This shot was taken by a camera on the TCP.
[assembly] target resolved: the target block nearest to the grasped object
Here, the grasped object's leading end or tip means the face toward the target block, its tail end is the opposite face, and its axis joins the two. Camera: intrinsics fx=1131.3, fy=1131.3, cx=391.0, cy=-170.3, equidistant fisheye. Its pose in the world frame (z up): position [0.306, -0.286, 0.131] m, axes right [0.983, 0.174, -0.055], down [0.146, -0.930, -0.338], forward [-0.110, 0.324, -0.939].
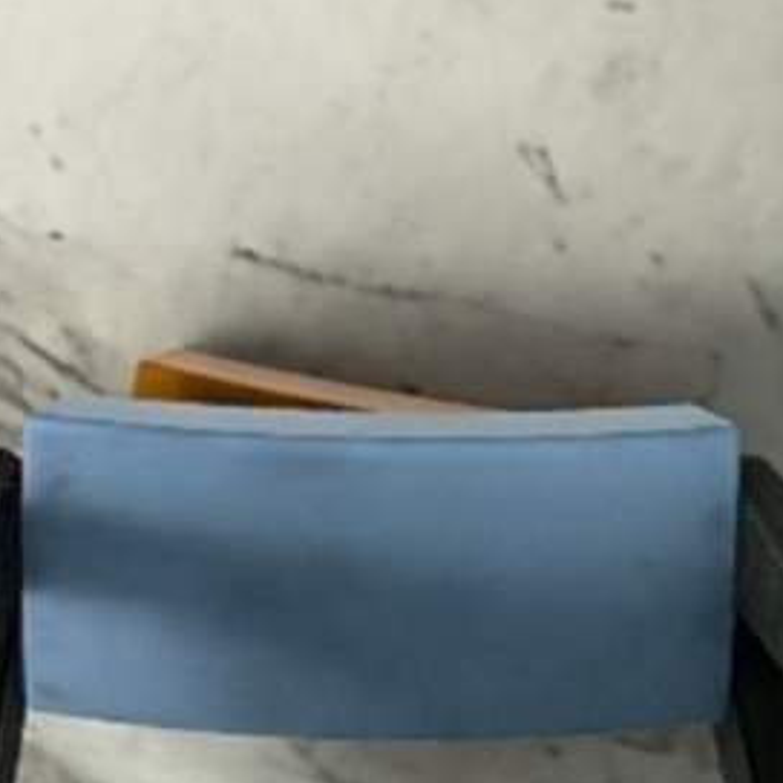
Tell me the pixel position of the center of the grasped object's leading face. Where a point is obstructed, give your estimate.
(378, 552)

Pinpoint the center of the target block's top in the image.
(387, 545)

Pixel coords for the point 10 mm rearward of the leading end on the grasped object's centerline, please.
(379, 582)

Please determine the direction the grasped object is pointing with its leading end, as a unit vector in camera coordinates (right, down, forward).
[-0.01, 0.35, 0.94]

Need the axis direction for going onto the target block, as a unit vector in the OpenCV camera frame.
[0.05, 0.34, 0.94]

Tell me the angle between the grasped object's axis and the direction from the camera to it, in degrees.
16°

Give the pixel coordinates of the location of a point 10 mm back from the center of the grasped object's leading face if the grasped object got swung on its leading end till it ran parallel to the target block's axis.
(371, 583)

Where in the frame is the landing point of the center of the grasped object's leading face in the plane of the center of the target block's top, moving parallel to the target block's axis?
(384, 530)

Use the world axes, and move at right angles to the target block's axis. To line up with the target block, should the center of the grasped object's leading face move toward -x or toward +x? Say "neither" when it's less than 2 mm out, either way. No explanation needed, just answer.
neither

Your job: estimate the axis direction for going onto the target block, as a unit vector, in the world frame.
[0.00, 0.00, -1.00]

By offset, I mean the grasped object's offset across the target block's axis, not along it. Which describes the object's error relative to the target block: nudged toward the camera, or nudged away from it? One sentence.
It's nudged toward the camera.

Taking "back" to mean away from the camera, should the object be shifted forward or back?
back

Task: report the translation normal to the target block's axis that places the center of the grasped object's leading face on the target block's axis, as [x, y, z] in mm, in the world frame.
[0.6, -1.6, 0.0]

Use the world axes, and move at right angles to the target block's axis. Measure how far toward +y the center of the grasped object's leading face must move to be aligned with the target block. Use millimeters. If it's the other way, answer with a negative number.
-2

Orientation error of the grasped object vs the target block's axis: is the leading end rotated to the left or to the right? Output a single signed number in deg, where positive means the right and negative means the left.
-4

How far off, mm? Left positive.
1 mm

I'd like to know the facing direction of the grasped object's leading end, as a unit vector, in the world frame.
[-0.06, -0.02, -1.00]

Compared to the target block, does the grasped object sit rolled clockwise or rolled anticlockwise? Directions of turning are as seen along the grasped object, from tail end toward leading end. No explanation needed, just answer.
anticlockwise

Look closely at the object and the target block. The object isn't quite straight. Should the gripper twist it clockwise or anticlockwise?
clockwise
